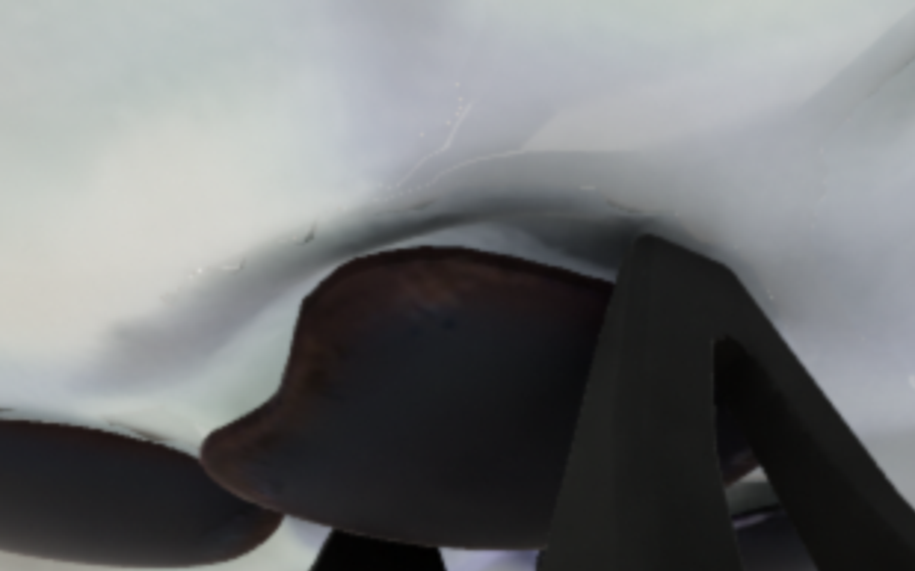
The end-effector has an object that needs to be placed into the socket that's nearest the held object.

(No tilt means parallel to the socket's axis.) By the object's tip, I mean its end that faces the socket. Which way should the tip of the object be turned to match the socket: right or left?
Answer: Right

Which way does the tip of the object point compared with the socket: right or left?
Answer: Left

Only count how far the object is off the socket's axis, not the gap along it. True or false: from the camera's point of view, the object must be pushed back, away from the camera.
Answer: True

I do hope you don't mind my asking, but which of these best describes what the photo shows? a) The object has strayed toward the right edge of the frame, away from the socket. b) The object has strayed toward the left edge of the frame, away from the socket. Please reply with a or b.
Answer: b

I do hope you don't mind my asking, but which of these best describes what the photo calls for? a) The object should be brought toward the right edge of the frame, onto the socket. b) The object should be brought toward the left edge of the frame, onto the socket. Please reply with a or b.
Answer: a

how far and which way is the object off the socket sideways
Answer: 3.6 mm left
